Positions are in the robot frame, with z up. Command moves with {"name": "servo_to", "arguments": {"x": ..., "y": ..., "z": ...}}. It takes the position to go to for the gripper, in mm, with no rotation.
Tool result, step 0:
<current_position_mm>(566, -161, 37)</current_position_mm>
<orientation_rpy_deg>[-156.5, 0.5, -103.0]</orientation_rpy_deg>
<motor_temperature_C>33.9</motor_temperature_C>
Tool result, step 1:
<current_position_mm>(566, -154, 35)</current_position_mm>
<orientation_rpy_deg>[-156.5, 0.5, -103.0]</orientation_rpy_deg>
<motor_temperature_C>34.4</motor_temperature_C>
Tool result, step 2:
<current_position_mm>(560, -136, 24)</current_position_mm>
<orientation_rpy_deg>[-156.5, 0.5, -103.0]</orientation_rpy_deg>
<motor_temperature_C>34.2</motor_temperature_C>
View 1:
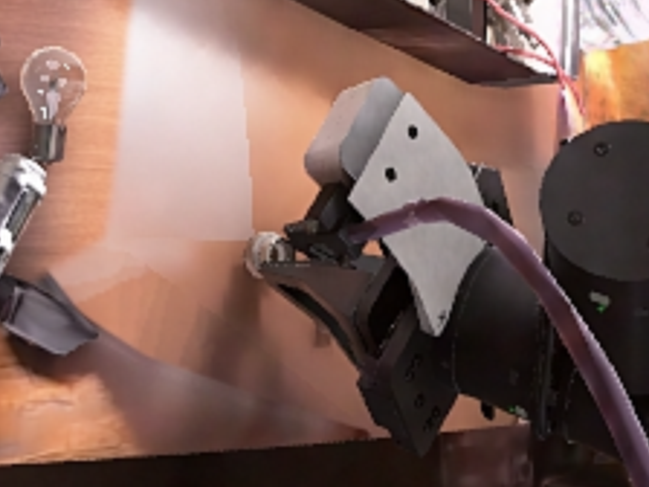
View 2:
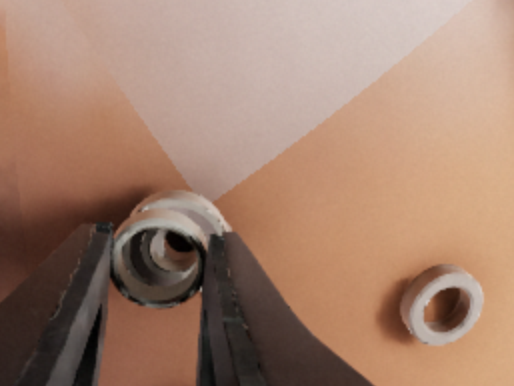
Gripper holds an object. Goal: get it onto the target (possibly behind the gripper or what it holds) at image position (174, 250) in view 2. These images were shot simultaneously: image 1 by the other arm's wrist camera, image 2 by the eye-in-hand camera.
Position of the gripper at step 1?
(566, -154, 35)

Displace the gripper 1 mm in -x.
{"name": "servo_to", "arguments": {"x": 559, "y": -136, "z": 24}}

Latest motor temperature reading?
34.2 C
